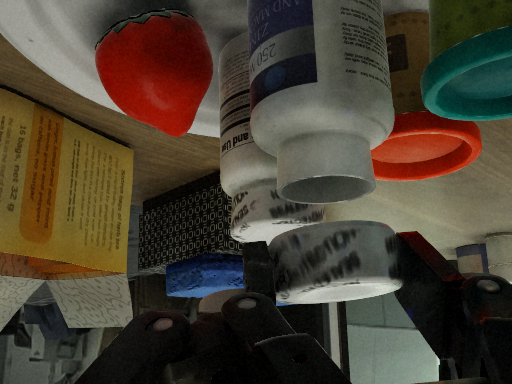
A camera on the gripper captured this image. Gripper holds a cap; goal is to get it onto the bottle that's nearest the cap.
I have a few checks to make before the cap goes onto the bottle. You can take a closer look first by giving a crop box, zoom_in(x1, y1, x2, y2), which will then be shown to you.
zoom_in(200, 140, 420, 360)
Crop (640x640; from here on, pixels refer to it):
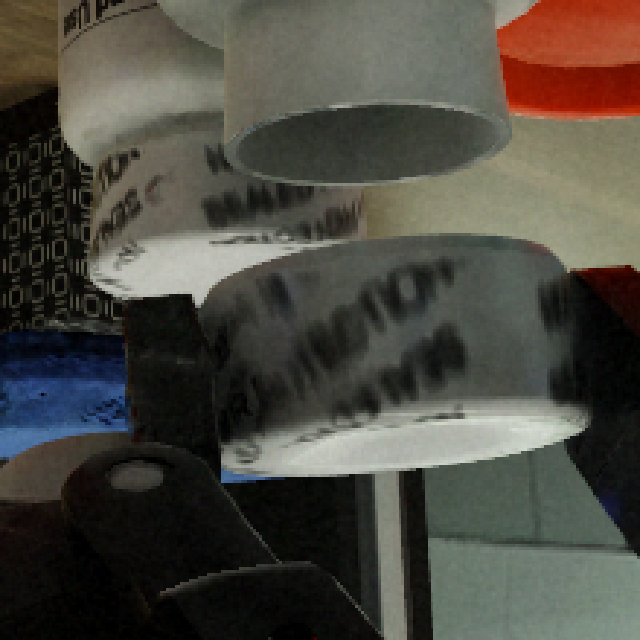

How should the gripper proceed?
Tilt the cap's tail end 4° left, pivoting on its leading end. Move the cap 1 mm left. Then guide it straight on.

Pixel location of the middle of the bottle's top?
[365, 148]

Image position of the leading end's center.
[379, 280]

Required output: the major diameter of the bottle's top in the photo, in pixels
287 px

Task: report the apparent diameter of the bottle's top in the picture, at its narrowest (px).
84 px

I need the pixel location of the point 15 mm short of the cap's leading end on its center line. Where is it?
[397, 423]

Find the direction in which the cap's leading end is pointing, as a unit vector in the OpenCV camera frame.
[-0.08, -0.95, 0.31]

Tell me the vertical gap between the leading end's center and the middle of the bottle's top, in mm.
15 mm

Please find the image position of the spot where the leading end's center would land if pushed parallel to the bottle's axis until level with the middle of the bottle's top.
[370, 147]
